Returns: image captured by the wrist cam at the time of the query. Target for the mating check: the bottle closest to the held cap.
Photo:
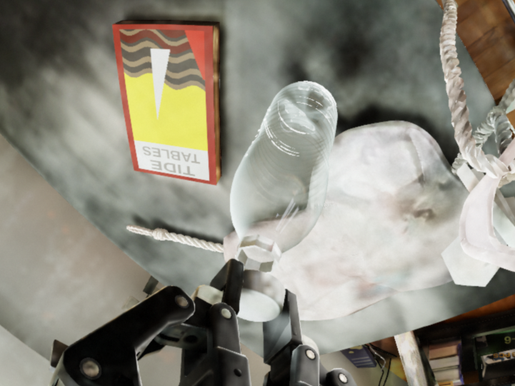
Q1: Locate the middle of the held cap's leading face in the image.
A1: (256,287)
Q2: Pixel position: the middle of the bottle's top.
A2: (256,260)
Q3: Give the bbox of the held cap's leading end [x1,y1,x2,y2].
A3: [228, 269, 285, 304]
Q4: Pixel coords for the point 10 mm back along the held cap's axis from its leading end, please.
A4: (252,303)
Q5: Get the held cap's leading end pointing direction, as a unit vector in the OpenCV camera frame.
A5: [0.16, -0.63, 0.76]
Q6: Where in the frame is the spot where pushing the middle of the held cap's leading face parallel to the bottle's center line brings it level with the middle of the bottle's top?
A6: (265,260)
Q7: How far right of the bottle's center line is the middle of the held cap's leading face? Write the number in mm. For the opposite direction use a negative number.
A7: 5
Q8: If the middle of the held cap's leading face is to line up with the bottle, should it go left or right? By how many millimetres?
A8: Left, 5 mm
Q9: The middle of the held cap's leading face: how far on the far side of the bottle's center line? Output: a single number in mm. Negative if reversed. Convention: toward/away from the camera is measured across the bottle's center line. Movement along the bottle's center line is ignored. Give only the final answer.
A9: -2
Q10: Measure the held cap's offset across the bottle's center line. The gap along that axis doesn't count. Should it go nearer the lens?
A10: No
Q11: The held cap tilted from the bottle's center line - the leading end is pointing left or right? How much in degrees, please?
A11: Left, 3.5 degrees
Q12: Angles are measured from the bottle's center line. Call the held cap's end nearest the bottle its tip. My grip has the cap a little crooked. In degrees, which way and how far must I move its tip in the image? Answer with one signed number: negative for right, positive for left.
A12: -3.5°
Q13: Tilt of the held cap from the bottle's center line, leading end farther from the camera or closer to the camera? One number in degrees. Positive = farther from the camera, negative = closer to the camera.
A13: 0.0
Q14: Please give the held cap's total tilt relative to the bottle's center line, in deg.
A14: 3.5 degrees
